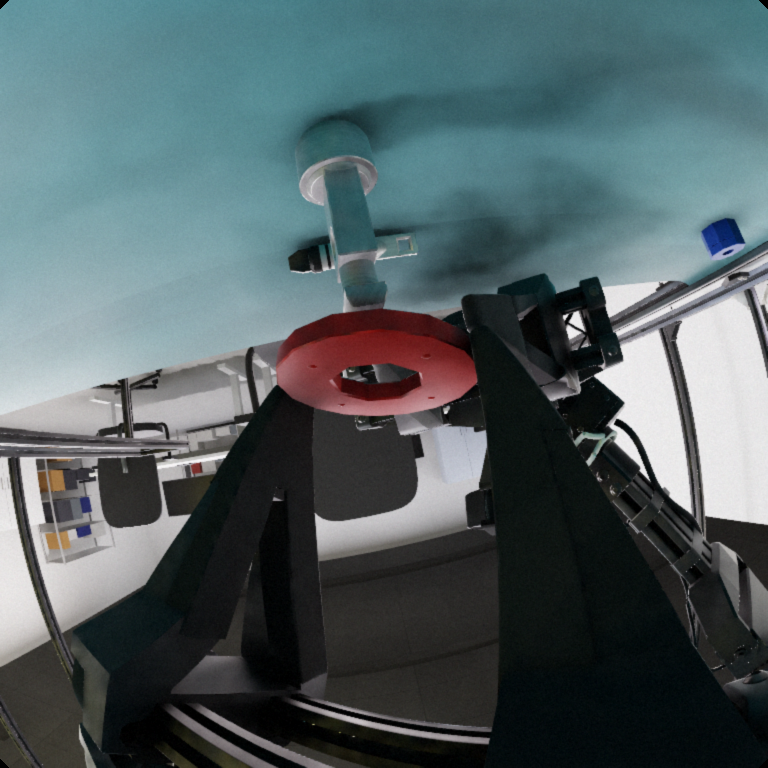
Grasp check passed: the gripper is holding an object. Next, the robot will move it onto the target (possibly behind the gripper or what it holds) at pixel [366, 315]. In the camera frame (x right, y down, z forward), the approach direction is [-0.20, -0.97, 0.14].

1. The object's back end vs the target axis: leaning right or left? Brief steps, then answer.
Leading end at (377, 364)
10 mm back along its center line: (378, 407)
If it were straight, that would be at (386, 408)
The difference has a component of 8.0 px left
At about 4.73 px/mm, that's 8.0 / 4.73 = 1.7 mm
Its back end leans asin(1.7 / 10) = 10° that way, so its leading end points right
=> Left
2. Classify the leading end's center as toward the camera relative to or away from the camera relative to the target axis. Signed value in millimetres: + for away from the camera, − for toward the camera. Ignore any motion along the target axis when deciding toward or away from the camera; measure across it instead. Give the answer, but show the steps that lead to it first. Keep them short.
Leading end at (377, 364), target at (366, 315)
Gap along the axis ≈ 11.7 mm
Pushed straight on, it lands at (367, 314)
Its miss has a component of 0.5 px toward the camera
Scale that way ≈ 1.45 px/mm
Offset = 0.5 / 1.45 = 0.3 mm
=> -0.3
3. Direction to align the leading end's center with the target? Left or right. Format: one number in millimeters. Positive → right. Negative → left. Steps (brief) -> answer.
Leading end at (377, 364), target at (366, 315)
Gap along the axis ≈ 11.7 mm
Pushed straight on, it lands at (367, 314)
Its miss has a component of 0.6 px right
Scale that way ≈ 4.42 px/mm
Offset = 0.6 / 4.42 = 0.1 mm
=> -0.1
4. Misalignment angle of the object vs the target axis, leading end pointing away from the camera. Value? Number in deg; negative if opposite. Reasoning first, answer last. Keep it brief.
If it were straight, the object would be seen about 78° from end-on
It's seen about 64° from end-on
Its back end leans 78 - 64 = 14° toward the camera, so its leading end points away from the camera
=> +14
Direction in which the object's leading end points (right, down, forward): [-0.02, -0.92, 0.39]
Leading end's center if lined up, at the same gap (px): (376, 364)
